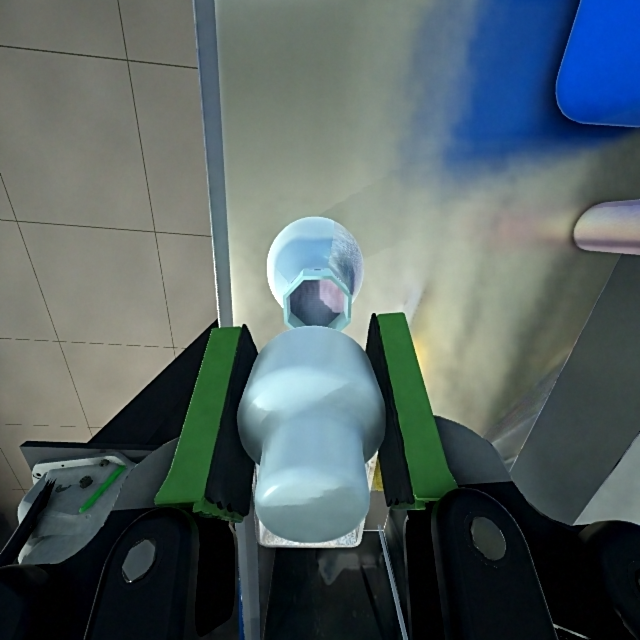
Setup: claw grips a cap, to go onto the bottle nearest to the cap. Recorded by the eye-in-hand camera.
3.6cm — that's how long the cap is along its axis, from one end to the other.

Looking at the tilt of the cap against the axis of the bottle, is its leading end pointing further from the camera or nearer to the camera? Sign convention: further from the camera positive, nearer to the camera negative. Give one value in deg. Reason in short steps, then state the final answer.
Leading end at (312, 377)
30 mm back along its center line: (312, 476)
If it were straight, that would be at (312, 474)
The difference has a component of 2.5 px further from the camera
At about 3.85 px/mm, that's 2.5 / 3.85 = 0.6 mm
Its back end leans asin(0.6 / 30) = 1° that way, so its leading end points nearer to the camera
Answer: -1
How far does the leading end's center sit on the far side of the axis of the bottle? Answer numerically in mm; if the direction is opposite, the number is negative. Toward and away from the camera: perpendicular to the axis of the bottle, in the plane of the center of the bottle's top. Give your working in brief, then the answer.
Leading end at (312, 377), bottle at (317, 310)
Gap along the axis ≈ 30.9 mm
Pushed straight on, it lands at (312, 333)
Its miss has a component of 23.8 px further from the camera
Scale that way ≈ 2.27 px/mm
Offset = 23.8 / 2.27 = 10.5 mm
Answer: +10.5
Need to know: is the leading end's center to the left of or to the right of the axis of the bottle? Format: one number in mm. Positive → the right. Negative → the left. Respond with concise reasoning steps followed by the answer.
Leading end at (312, 377), bottle at (317, 310)
Gap along the axis ≈ 30.9 mm
Pushed straight on, it lands at (312, 333)
Its miss has a component of 5.0 px to the left
Scale that way ≈ 2.45 px/mm
Offset = 5.0 / 2.45 = 2.0 mm
Answer: -2.0
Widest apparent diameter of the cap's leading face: 117 px
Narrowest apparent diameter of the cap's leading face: 97 px
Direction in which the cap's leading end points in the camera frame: [-0.03, -0.38, 0.92]
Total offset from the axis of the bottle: 10.7 mm
